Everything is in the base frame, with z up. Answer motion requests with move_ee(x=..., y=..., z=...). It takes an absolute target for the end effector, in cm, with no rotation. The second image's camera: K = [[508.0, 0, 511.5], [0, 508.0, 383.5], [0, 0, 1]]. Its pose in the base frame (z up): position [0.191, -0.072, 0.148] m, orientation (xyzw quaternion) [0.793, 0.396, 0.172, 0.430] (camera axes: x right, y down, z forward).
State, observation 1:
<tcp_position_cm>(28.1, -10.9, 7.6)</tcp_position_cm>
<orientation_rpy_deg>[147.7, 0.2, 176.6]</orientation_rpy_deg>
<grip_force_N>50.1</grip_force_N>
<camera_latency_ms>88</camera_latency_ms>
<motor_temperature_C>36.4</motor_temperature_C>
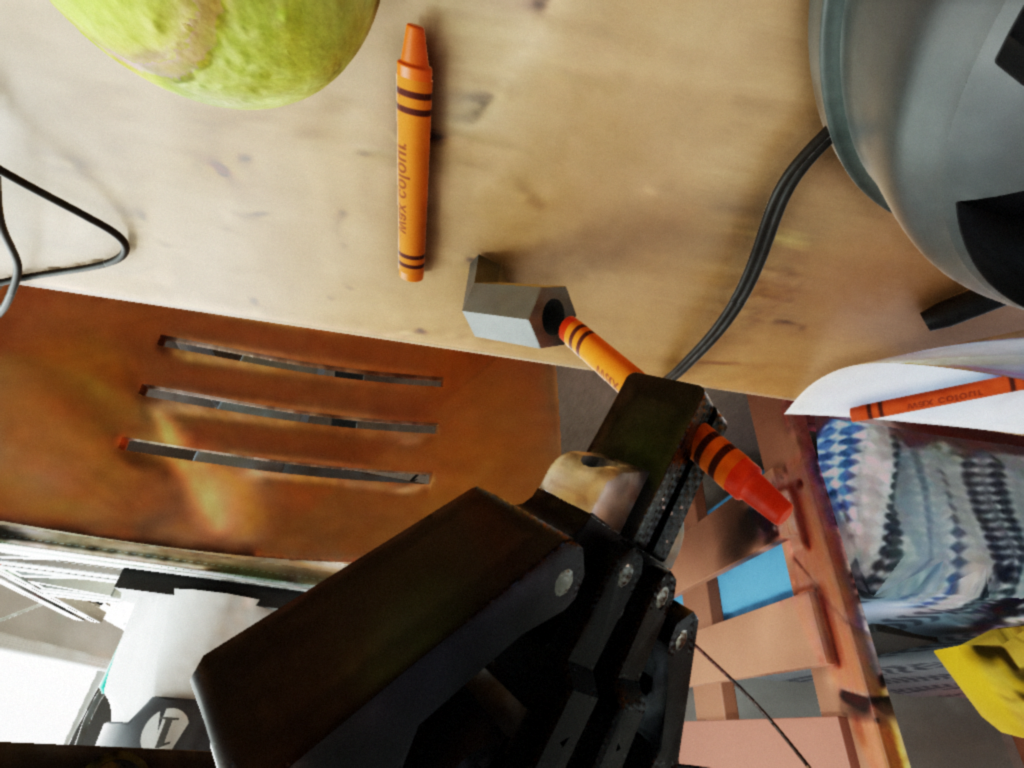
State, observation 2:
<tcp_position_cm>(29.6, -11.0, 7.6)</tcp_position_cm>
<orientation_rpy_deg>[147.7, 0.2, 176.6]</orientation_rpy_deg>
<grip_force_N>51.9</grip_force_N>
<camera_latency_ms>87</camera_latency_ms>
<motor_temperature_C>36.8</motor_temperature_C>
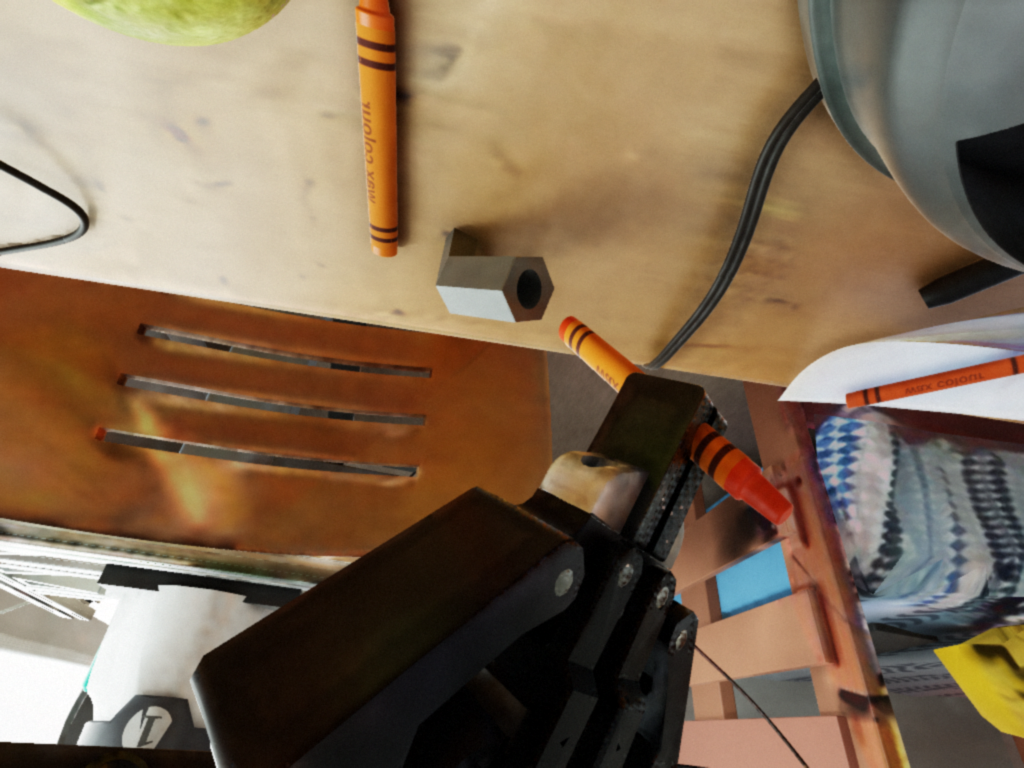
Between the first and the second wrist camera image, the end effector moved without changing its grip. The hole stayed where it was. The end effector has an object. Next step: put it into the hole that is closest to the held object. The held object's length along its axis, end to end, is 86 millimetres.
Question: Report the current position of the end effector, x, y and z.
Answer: (29.6, -11.0, 7.6)
